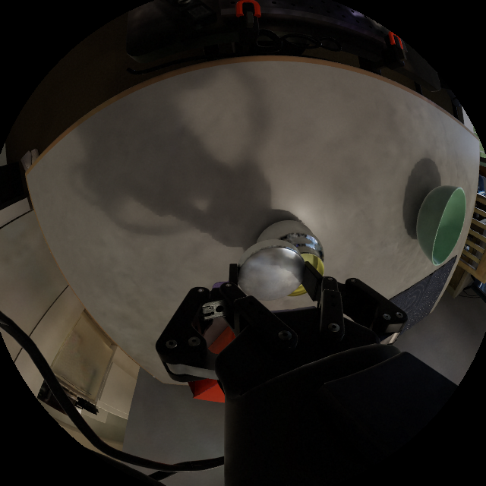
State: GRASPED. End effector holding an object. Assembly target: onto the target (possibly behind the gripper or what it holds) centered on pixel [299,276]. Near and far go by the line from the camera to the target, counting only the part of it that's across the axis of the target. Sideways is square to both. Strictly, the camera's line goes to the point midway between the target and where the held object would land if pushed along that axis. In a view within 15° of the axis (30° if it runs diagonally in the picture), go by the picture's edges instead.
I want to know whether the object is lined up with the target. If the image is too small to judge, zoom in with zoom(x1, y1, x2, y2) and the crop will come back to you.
zoom(160, 130, 390, 360)
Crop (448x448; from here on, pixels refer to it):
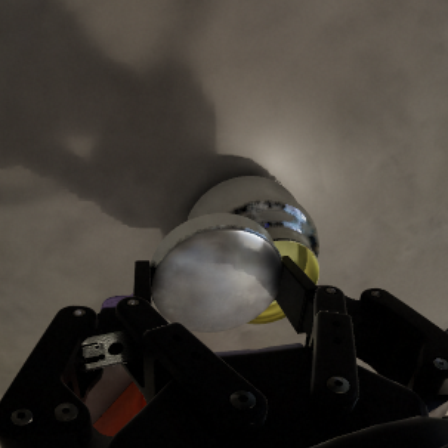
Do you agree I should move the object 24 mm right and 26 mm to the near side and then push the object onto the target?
Not yet. That move goes the wrong way. Move the object 24 mm right and 26 mm to the far side. Then push it straight on.
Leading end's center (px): (214, 270)
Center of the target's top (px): (271, 285)
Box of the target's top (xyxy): [219, 239, 319, 325]
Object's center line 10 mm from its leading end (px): (218, 283)
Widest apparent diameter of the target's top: 107 px
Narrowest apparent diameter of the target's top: 78 px
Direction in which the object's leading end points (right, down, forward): [-0.05, -0.48, 0.88]
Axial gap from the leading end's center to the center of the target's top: 1 mm
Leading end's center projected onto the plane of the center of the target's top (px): (214, 268)
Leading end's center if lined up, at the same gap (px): (272, 287)
